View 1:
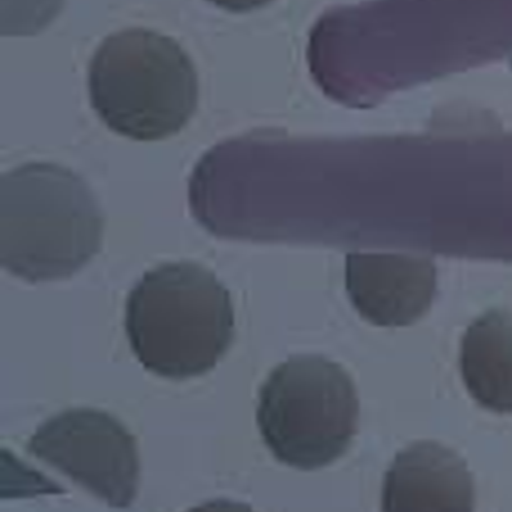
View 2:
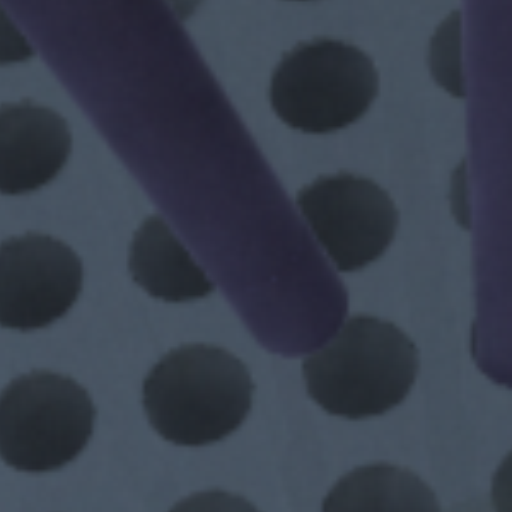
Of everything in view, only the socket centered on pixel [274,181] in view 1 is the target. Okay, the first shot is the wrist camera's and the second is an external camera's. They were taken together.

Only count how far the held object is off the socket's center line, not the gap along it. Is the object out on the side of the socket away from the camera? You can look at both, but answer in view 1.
No
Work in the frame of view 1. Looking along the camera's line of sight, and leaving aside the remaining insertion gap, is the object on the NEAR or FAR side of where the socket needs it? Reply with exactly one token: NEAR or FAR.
NEAR
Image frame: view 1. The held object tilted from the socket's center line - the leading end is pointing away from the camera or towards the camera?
Away
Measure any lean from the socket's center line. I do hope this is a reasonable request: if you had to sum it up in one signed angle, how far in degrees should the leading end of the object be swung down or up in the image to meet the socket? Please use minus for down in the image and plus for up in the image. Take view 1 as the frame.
-6°
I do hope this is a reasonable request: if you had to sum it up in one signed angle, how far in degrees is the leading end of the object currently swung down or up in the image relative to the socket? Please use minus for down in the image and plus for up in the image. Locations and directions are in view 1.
+6°
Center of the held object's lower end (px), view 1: (235, 188)
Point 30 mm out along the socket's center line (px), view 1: (470, 125)
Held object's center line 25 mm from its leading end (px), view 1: (353, 192)
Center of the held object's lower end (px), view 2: (303, 316)
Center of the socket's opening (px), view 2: (359, 364)
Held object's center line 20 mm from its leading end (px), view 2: (219, 195)
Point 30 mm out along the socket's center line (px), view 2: (325, 171)
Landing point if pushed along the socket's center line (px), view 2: (307, 335)
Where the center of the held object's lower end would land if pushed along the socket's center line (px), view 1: (215, 194)
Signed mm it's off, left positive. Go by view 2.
3.7 mm
